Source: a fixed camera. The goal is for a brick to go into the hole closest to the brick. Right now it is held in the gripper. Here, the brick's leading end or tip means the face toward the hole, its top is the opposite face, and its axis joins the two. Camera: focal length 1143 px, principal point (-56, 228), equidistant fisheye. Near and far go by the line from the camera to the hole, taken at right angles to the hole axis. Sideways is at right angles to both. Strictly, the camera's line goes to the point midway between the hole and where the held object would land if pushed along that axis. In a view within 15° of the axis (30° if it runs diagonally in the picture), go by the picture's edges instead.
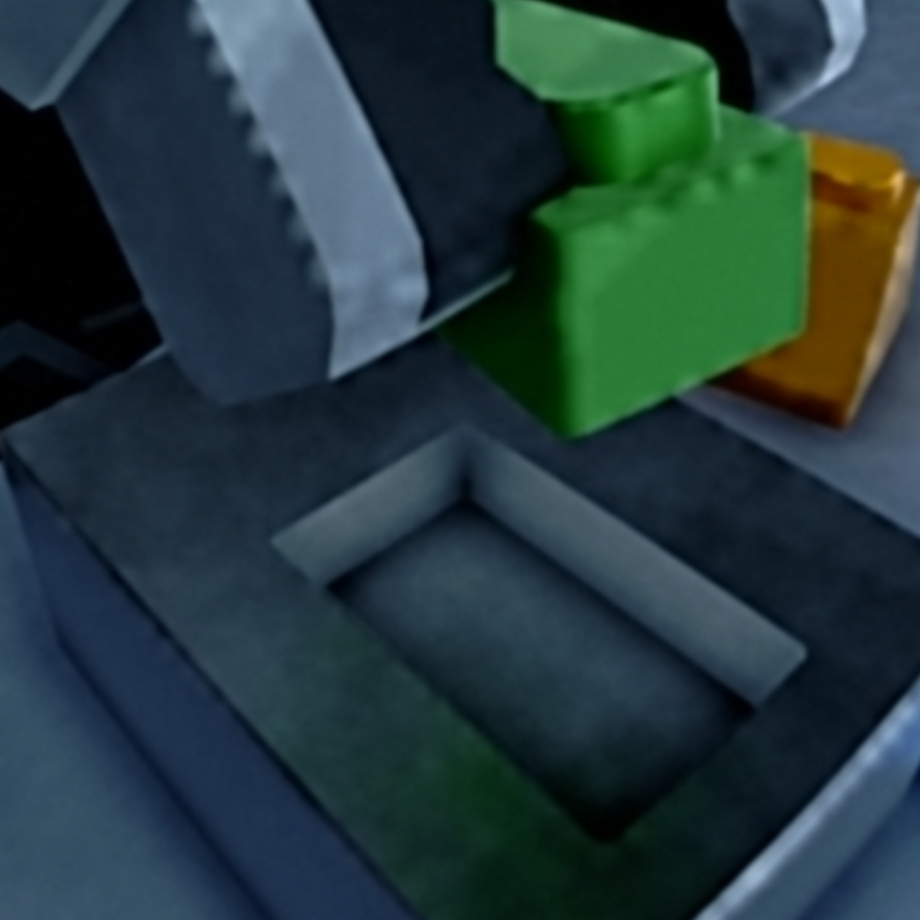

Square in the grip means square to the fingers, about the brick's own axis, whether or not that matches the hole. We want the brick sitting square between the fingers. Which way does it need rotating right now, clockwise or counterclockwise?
It needs rotating counterclockwise, by 14°.

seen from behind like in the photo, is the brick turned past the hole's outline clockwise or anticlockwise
clockwise

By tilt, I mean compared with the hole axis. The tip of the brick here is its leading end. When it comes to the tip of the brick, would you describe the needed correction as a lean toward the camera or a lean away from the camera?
Away

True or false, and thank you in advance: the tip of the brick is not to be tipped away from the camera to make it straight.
False

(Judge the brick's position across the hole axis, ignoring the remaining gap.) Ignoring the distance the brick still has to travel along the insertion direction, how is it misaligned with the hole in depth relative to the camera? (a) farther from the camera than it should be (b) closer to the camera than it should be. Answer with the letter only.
a

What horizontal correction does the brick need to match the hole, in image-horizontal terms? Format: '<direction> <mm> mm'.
right 0.7 mm

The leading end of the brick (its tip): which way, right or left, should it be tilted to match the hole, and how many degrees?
Left, 2°

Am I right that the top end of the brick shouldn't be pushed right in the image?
No

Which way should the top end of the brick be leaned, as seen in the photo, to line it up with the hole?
Right
